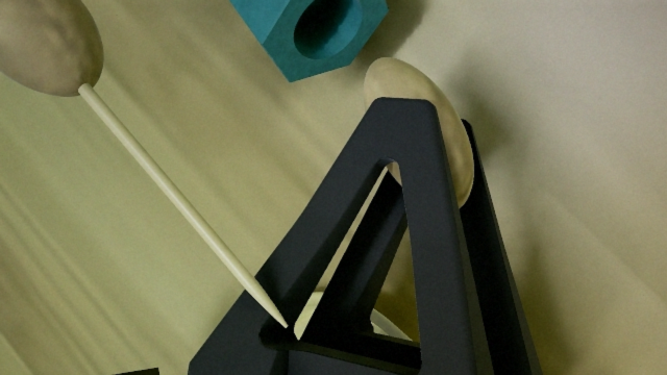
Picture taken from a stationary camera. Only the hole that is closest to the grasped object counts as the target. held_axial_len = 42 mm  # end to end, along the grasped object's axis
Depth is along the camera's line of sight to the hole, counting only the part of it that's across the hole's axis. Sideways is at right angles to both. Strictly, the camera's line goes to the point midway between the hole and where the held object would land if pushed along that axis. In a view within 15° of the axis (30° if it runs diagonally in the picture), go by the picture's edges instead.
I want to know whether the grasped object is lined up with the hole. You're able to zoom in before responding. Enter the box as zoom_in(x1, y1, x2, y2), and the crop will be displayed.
zoom_in(270, 0, 430, 160)
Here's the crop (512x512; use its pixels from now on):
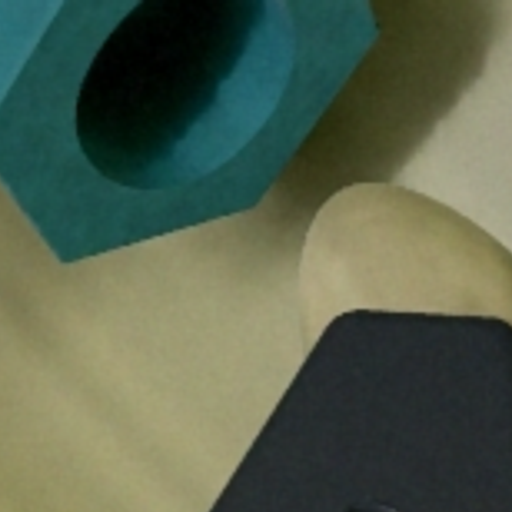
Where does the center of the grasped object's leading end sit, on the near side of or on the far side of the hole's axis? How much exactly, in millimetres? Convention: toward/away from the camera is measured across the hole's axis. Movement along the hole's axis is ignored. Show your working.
Leading end at [342, 193], hole at [186, 85]
Gap along the axis ≈ 22.9 mm
Pushed straight in, it lands at [198, 20]
Its miss has a component of 41.4 px to the near side
Scale that way ≈ 7.7 px/mm
Offset = 41.4 / 7.7 = 5.4 mm
Final answer: near side, 5.4 mm
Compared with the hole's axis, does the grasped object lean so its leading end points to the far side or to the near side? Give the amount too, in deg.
near side, 16°
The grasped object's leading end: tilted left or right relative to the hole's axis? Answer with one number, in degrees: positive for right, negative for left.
10
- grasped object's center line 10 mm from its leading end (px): [400, 301]
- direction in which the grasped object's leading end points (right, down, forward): [-0.44, -0.88, 0.20]
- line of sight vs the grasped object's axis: 71°
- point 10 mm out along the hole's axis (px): [244, 158]
